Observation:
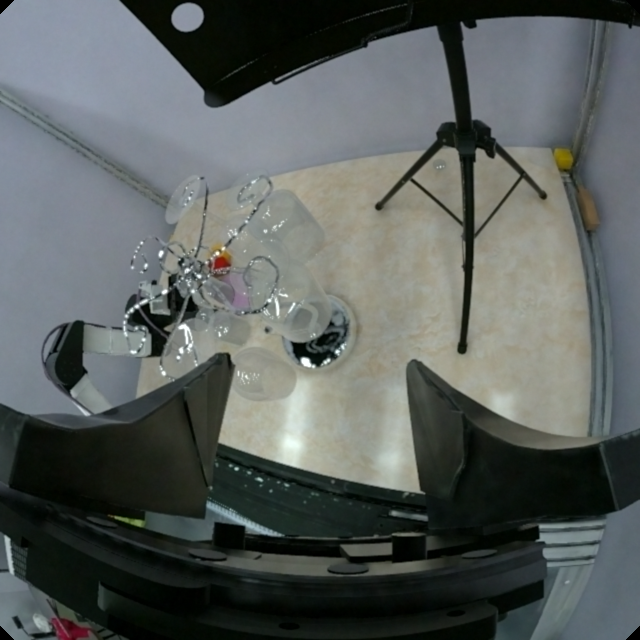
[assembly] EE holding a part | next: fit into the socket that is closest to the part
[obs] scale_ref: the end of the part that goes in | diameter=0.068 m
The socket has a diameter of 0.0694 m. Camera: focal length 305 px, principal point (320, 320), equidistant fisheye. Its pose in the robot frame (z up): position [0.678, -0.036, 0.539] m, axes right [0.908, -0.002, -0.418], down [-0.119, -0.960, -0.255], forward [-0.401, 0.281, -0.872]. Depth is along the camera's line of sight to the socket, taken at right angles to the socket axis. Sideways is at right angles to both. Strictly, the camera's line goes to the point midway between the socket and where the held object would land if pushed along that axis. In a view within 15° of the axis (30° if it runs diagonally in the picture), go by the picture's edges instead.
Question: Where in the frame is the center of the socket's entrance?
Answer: (223, 298)

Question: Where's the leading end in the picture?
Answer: (223, 297)

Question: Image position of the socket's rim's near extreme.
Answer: (232, 302)

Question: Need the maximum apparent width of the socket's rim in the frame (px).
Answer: 29

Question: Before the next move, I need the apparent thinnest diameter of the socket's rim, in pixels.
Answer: 20

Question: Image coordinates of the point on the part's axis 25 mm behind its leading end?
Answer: (215, 295)

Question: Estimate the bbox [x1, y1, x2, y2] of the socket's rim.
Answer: [213, 284, 234, 312]

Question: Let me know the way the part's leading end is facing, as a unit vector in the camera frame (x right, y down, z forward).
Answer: [0.42, 0.20, 0.88]

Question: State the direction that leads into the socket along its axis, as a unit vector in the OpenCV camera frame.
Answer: [0.42, 0.25, 0.87]

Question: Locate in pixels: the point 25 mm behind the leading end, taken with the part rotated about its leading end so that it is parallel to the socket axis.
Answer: (215, 294)

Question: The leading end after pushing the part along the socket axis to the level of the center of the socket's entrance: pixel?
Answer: (223, 298)

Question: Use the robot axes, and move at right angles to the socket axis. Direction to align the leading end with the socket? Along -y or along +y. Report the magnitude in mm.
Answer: Hard to tell from this view: probably between 9.0 mm -y and 2.0 mm +y. I'd look again from closer, or from another side.

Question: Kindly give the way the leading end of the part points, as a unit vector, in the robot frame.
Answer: [0.01, 0.06, -1.00]

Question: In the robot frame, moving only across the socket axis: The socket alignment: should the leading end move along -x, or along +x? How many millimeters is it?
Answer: Unclear from this view: probably between 9.0 mm -x and 5.0 mm +x. I'd look again from closer, or from another side.

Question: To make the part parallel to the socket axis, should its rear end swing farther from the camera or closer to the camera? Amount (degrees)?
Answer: 1° farther

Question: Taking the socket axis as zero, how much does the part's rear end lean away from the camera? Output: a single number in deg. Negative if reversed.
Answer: -1

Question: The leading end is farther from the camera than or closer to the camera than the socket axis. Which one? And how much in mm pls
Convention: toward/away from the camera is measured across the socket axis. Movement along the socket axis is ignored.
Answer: Unclear from this view: somewhere between 9.0 mm closer and 6.0 mm farther. A closer look or another angle would help.

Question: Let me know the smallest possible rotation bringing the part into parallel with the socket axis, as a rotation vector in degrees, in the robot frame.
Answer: [-3, 0, 0]
